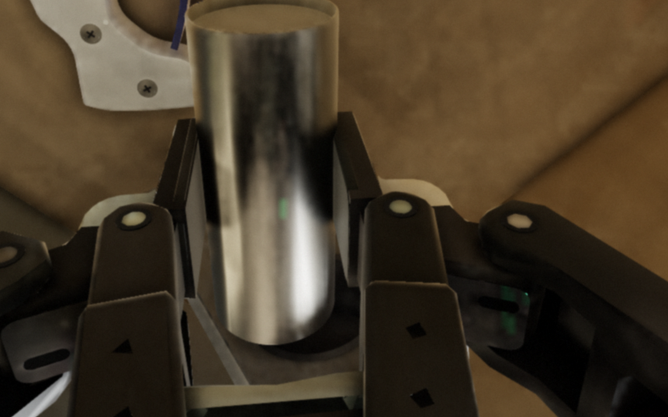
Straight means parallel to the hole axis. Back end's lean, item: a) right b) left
a
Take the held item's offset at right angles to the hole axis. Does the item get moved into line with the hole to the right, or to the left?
right
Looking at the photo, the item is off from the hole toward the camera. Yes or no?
Yes
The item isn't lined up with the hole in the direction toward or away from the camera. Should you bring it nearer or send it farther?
Farther
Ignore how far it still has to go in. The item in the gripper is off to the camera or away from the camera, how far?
To the camera, 3 mm.
